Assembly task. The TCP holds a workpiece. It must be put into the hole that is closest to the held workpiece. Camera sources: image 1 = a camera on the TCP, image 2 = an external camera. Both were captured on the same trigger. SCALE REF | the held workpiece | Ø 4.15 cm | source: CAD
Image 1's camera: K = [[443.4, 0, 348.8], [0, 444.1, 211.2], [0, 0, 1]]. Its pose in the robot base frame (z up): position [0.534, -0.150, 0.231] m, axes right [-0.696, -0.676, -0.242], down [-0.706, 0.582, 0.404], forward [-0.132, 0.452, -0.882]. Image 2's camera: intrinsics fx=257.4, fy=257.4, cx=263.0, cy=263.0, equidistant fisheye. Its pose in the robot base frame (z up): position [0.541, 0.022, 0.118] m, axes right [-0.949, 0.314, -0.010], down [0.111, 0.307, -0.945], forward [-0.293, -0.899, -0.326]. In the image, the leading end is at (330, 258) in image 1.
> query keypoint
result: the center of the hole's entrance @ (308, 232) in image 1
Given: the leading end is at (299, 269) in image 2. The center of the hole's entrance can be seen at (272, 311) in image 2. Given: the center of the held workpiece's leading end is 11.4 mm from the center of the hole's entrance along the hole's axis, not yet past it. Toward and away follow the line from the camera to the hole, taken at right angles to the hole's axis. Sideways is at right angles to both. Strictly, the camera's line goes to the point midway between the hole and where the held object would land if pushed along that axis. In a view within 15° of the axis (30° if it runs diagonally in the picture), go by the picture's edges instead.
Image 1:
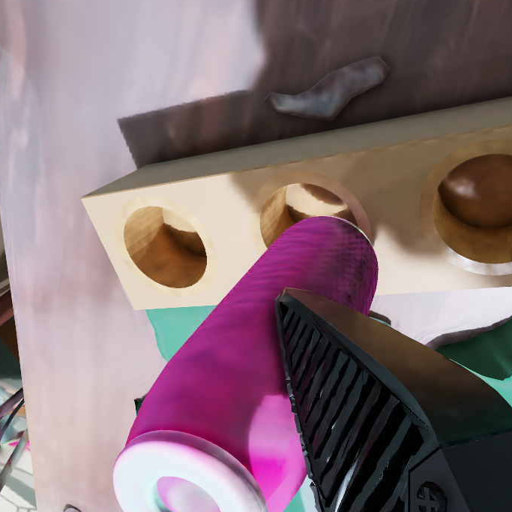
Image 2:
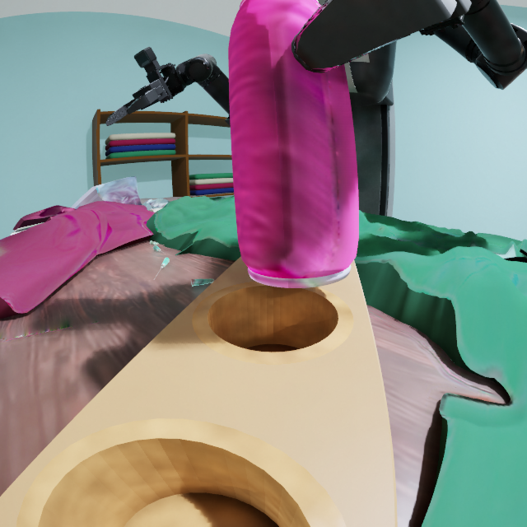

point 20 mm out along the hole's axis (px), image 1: (291, 256)
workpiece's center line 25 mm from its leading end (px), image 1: (312, 290)
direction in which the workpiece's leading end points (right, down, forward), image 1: [0.22, -0.34, 0.92]
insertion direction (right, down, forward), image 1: [0.24, -0.40, 0.88]
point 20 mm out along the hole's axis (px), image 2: (273, 254)
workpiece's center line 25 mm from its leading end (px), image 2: (296, 198)
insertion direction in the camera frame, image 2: [0.01, 0.95, 0.33]
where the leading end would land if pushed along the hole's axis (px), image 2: (298, 298)
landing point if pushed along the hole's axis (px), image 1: (338, 245)
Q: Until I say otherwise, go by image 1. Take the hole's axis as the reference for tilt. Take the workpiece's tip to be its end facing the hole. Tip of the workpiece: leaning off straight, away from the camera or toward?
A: Away
